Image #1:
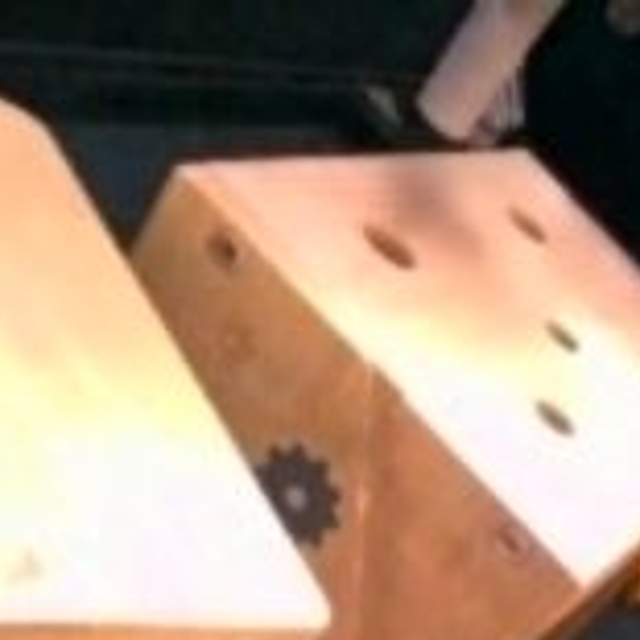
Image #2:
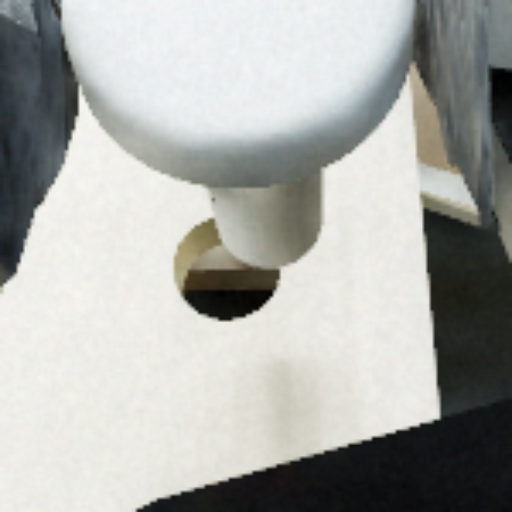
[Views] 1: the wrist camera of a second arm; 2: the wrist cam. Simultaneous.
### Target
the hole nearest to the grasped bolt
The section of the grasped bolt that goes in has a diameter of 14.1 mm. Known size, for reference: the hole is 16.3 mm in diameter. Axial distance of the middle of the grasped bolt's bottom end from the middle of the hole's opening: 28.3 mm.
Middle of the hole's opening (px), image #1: (388, 245)
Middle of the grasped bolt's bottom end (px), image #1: (439, 120)
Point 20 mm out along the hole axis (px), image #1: (435, 176)
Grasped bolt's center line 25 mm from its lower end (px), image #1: (504, 23)
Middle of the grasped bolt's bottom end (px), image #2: (270, 219)
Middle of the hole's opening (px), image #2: (227, 266)
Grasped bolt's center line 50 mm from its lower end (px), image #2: (238, 11)
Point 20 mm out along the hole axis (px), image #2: (214, 214)
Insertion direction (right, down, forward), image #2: [0.12, 0.57, 0.82]
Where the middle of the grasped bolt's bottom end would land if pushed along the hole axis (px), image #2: (281, 293)
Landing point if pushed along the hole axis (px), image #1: (373, 220)
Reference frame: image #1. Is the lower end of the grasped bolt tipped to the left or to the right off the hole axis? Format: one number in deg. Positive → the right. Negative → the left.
0
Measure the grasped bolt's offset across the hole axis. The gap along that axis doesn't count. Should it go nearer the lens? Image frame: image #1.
Yes
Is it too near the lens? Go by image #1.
No
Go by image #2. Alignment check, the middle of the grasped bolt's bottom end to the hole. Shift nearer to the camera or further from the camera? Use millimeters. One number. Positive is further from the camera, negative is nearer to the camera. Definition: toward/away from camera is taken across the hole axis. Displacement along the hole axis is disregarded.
5.6
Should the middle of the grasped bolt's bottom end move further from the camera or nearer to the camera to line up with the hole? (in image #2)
Further
